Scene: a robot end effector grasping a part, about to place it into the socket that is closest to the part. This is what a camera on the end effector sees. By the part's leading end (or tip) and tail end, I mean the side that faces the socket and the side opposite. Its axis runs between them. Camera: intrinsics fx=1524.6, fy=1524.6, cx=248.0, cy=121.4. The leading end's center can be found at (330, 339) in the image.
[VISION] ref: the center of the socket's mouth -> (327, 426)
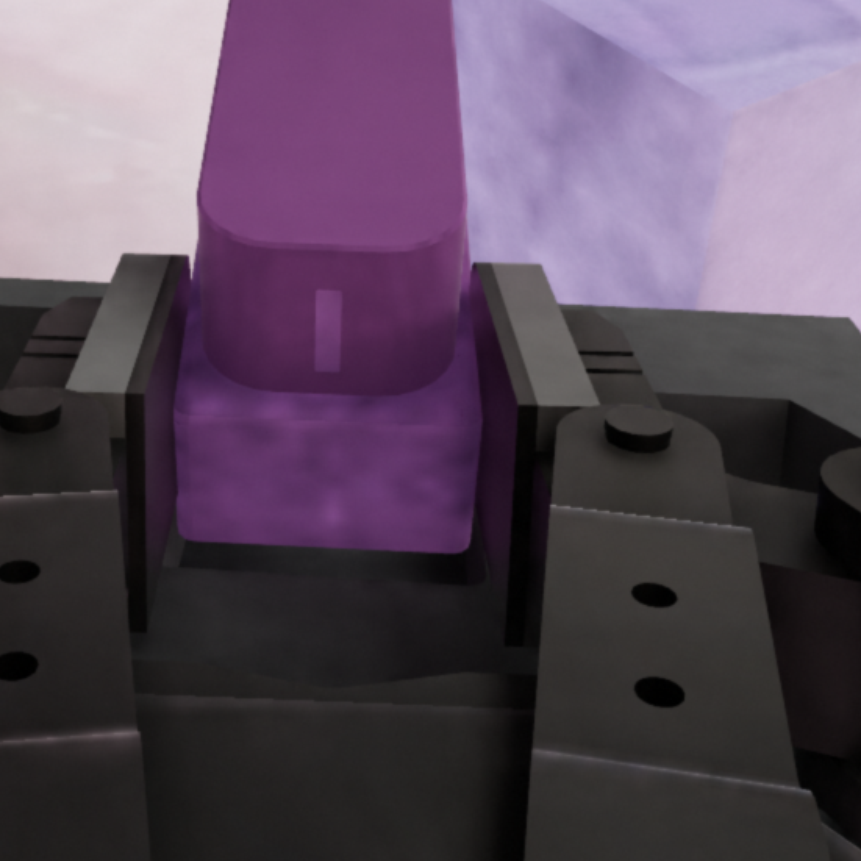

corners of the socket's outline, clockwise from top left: (217, 315), (461, 327), (487, 587), (138, 564)
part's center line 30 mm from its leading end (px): (335, 130)
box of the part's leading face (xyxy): [175, 178, 471, 555]
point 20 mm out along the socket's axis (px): (332, 268)
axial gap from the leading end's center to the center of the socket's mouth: 10.9 mm
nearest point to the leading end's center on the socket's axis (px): (329, 341)
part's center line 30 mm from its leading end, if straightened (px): (337, 92)
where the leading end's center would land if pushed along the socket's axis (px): (328, 423)
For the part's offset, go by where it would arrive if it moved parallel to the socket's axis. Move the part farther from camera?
No
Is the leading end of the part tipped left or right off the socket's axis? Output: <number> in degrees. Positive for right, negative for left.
0.2
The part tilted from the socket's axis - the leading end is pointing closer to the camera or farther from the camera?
farther
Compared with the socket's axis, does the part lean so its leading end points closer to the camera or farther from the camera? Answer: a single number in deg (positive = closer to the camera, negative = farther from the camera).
-19.8
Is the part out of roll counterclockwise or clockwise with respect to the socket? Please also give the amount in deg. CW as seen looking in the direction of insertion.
counterclockwise, 1.5 deg
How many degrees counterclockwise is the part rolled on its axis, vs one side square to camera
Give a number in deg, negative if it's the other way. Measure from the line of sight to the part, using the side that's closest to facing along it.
-0.6
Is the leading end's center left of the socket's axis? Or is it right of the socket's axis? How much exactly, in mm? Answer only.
right, 0.1 mm
